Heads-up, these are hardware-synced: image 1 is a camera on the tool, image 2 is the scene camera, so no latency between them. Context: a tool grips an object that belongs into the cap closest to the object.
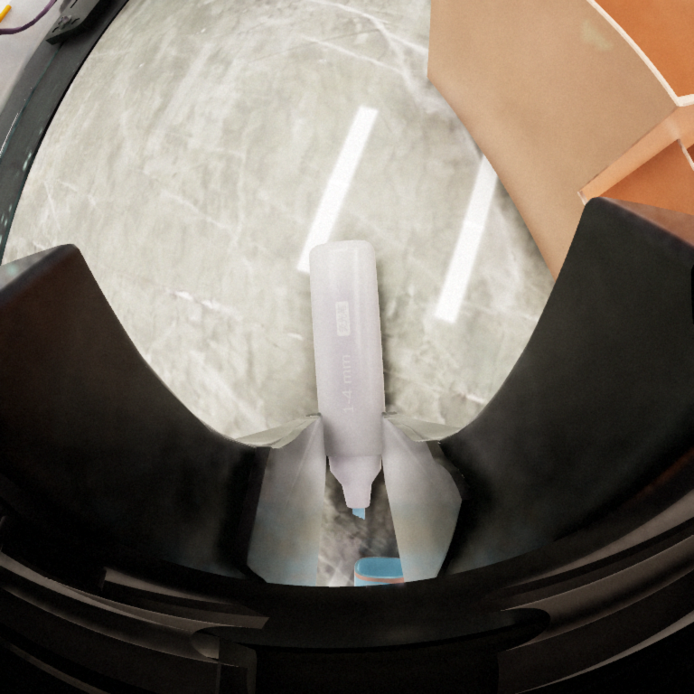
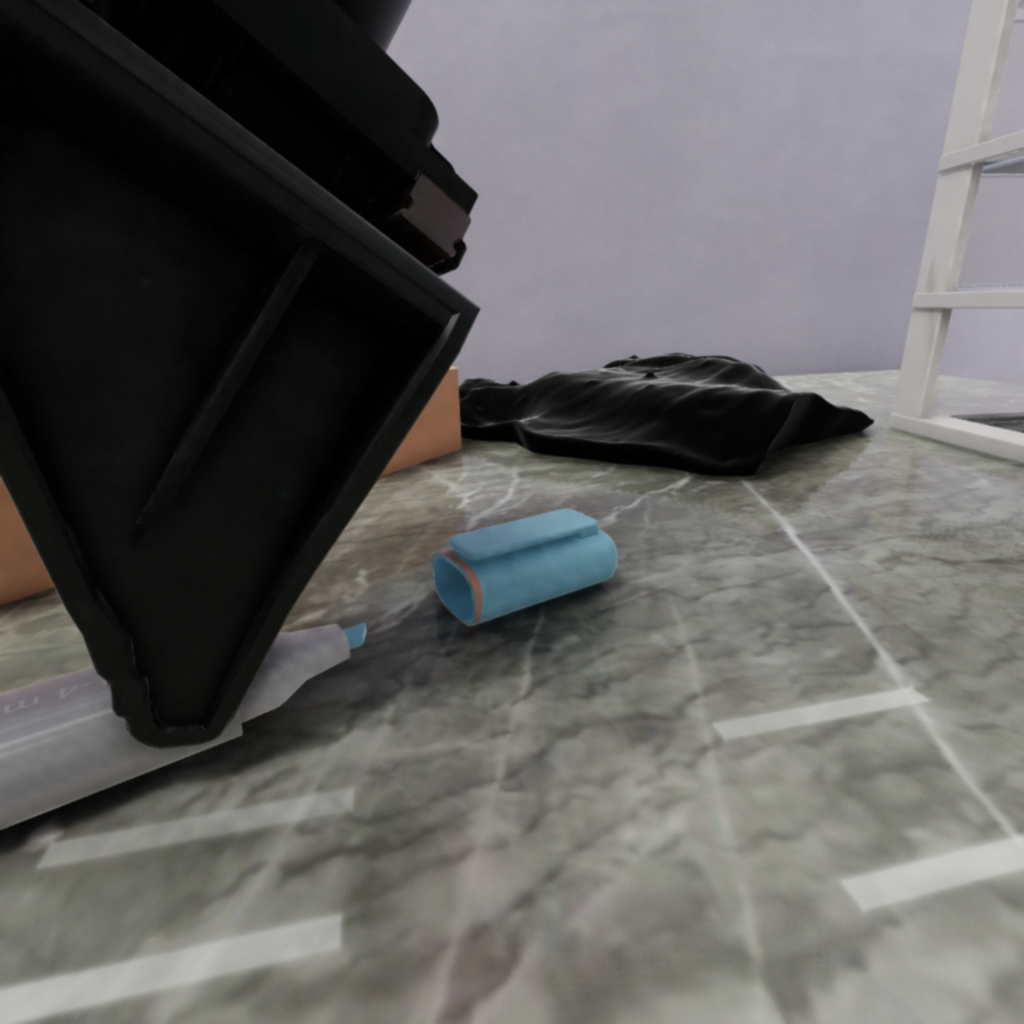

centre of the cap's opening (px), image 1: (383, 567)
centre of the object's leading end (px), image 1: (361, 518)
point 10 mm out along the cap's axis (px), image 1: (384, 547)
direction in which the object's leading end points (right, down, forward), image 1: [0.07, 1.00, 0.02]
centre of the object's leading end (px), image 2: (368, 629)
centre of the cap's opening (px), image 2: (452, 588)
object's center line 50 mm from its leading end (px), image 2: (79, 727)
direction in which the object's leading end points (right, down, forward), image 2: [0.81, -0.21, 0.54]
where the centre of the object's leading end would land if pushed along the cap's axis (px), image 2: (469, 598)
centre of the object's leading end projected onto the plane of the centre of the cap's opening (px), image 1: (360, 567)
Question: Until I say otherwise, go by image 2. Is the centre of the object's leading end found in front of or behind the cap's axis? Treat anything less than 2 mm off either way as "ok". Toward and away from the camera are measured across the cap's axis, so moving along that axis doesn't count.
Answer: in front
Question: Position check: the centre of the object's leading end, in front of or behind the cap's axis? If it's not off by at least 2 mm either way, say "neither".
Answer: in front
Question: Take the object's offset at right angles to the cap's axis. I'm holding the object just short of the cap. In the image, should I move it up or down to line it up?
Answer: up
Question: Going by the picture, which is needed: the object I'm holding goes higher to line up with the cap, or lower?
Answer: higher
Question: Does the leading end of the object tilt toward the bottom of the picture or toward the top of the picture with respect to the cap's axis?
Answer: up
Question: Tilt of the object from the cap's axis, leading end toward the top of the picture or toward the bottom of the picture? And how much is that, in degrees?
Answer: up, 2 deg
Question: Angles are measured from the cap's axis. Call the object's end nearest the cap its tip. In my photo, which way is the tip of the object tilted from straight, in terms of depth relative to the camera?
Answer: Away from the camera
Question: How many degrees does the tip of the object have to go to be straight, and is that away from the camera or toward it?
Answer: 3°, toward the camera
